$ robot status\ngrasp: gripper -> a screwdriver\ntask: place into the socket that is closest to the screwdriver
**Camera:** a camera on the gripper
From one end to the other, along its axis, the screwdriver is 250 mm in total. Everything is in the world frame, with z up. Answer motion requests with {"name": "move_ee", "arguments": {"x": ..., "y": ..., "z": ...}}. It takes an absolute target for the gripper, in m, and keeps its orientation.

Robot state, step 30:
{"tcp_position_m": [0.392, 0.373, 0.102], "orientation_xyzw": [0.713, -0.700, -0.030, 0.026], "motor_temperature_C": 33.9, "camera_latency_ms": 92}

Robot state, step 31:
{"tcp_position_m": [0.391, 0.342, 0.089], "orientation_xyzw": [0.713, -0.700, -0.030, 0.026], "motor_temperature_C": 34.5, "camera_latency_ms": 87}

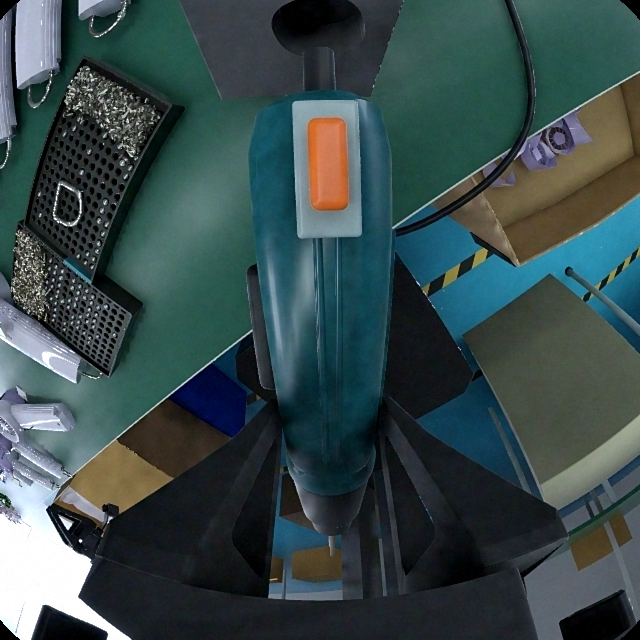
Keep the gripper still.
{"name": "move_ee", "arguments": {"x": 0.391, "y": 0.342, "z": 0.089}}
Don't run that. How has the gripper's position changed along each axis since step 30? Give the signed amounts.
[-0.001, -0.031, -0.013]
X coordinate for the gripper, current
0.391 m
